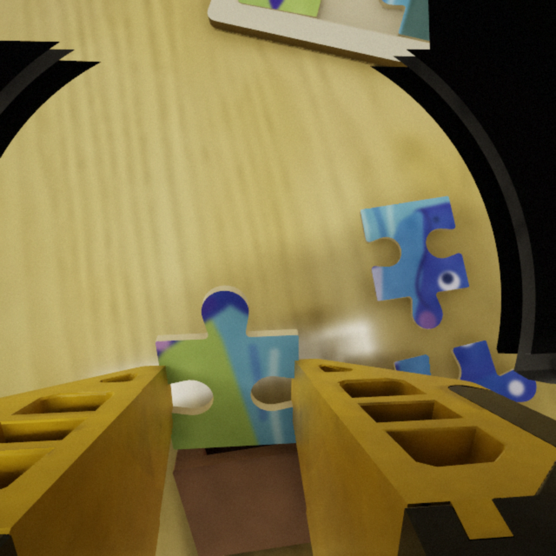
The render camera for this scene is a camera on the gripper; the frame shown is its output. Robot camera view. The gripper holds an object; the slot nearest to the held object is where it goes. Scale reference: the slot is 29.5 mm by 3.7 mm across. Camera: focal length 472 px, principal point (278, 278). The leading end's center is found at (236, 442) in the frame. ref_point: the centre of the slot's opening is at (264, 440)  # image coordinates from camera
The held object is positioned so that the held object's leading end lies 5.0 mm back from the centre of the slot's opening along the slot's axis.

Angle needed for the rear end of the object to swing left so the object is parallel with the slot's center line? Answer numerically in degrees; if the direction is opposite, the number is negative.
6
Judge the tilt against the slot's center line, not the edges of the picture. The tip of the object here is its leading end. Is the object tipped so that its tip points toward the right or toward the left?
Its tip points toward the left.
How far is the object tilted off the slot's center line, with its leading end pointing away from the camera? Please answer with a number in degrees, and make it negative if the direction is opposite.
6
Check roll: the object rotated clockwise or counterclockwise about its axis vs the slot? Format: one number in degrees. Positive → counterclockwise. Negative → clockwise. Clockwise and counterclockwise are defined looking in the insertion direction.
0
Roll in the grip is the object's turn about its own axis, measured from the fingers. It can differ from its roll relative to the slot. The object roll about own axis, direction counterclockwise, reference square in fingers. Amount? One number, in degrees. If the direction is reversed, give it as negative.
-2
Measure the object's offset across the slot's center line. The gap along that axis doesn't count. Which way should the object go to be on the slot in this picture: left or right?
right
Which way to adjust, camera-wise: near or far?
Far.
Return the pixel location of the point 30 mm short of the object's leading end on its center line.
(227, 331)
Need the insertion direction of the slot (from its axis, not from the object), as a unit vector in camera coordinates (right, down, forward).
[0.14, 0.91, 0.39]
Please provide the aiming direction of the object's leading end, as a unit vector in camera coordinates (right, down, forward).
[0.02, 0.88, 0.47]
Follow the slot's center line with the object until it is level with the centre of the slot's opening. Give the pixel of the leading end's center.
(240, 459)
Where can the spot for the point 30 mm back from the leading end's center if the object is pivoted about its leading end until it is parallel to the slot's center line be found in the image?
(209, 327)
